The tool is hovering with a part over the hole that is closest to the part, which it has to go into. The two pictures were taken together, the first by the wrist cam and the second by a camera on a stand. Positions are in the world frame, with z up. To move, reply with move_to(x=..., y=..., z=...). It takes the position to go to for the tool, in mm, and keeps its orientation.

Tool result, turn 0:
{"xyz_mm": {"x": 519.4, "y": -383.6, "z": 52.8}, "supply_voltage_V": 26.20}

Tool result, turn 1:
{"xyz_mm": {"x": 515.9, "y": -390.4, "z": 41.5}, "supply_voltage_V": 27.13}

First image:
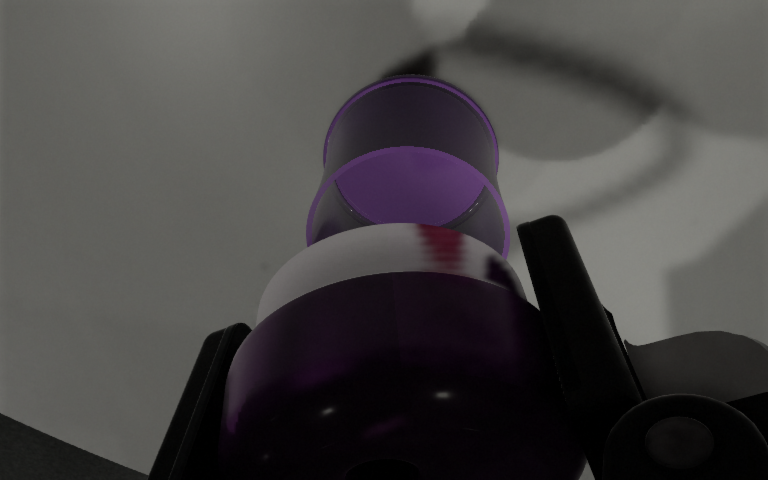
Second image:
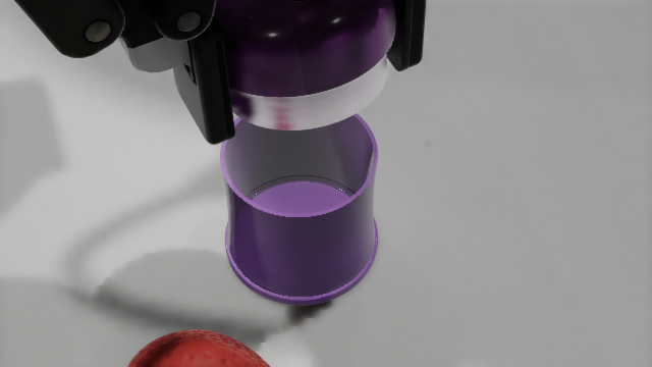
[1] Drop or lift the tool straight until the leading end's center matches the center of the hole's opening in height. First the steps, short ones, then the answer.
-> Now at {"x": 515.9, "y": -390.4, "z": 41.5}
Move by {"x": 0.0, "y": 0.0, "z": -42.6}
x: 515.9 + 0.0 = 515.9
y: -390.4 + 0.0 = -390.4
z: 41.5 - 42.6 = -1.1
So: move_to(x=515.9, y=-390.4, z=-1.1)

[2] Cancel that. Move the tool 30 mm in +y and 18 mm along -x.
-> move_to(x=497.9, y=-360.4, z=41.5)
